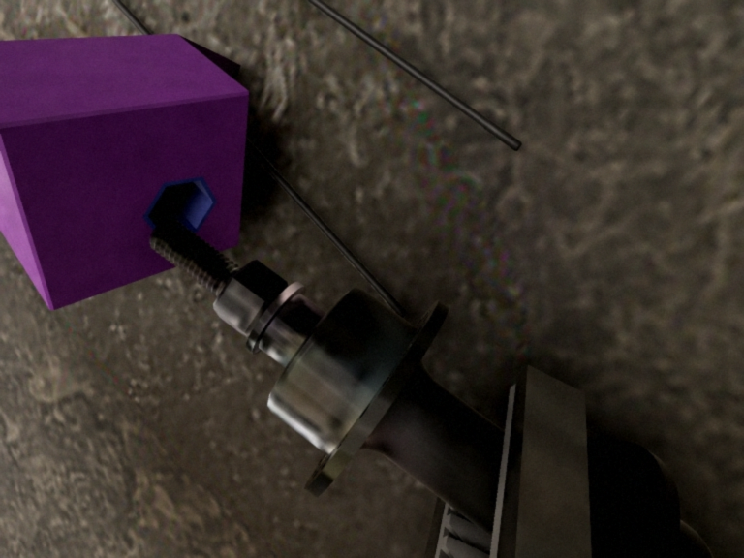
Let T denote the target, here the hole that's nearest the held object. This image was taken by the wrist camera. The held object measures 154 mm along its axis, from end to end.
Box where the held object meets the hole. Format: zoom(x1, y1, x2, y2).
zoom(50, 90, 420, 460)
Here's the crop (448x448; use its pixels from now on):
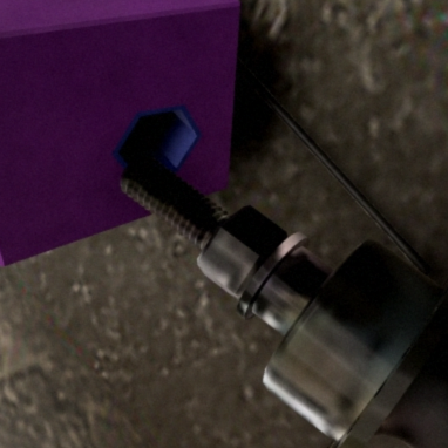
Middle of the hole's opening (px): [159, 143]
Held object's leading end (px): [134, 171]
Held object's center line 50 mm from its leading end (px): [376, 352]
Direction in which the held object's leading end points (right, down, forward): [-0.81, -0.58, 0.08]
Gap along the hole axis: 6.6 mm
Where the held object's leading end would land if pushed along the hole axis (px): [115, 149]

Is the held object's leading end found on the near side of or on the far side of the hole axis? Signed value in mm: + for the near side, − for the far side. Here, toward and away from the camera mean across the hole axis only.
+5.1

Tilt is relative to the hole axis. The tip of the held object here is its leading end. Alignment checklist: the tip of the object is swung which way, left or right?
left

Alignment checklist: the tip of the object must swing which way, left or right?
right

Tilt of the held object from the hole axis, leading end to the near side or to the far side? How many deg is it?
Near side, 17°

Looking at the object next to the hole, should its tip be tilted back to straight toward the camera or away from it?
Its tip should be tilted back away from the camera.
